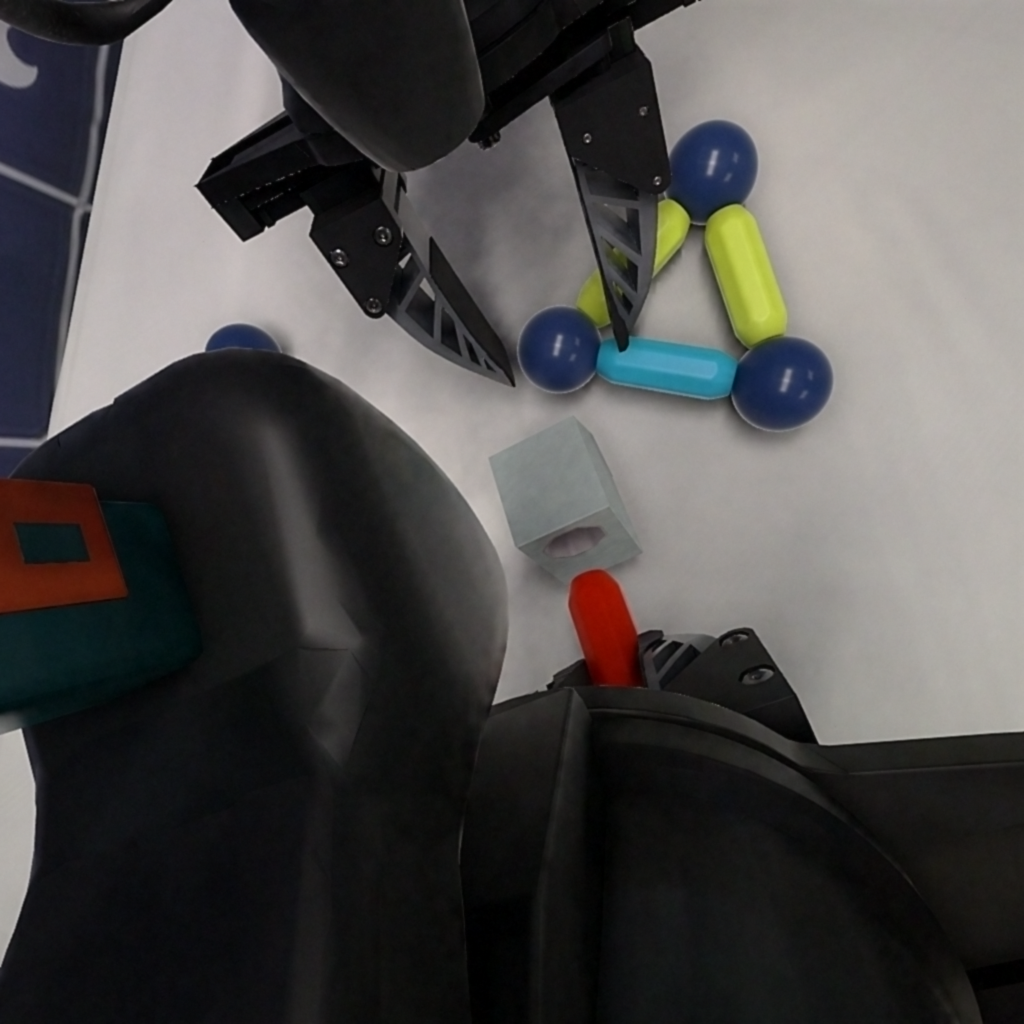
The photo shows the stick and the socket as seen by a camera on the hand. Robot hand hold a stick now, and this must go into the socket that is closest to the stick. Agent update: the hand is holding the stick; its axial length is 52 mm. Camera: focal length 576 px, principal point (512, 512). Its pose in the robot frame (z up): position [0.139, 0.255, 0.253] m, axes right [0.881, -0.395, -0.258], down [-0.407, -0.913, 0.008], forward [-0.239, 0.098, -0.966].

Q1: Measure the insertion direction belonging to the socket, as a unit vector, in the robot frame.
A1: [0.00, 0.92, -0.39]
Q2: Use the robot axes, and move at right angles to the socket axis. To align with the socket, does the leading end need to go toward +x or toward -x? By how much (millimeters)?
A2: -x, 0.1 mm
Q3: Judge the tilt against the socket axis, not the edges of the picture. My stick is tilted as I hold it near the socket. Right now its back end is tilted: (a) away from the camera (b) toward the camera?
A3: b
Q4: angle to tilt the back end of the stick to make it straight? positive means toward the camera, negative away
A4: -3°
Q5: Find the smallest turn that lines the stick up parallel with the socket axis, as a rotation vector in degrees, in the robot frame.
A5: [3, 0, 0]
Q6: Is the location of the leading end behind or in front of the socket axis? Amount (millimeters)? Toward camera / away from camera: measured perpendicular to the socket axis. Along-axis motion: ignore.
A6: Behind, 0.5 mm
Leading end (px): (588, 578)
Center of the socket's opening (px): (575, 542)
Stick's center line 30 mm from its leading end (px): (618, 663)
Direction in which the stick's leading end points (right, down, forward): [-0.24, -0.83, 0.51]
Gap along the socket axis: 13.5 mm
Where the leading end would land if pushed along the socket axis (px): (575, 543)
